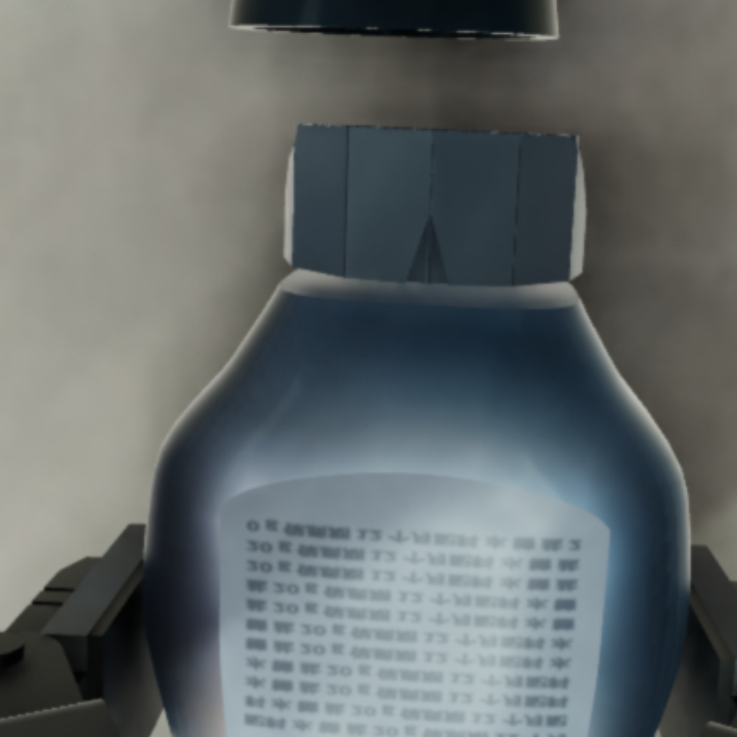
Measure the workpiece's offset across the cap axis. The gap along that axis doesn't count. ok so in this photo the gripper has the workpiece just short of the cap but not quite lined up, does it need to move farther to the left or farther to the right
farther to the left
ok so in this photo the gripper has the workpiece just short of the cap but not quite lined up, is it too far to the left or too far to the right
too far to the right
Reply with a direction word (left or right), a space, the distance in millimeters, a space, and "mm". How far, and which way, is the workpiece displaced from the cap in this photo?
right 5.4 mm
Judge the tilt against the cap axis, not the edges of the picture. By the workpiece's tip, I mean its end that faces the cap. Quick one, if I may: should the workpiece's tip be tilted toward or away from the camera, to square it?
Toward
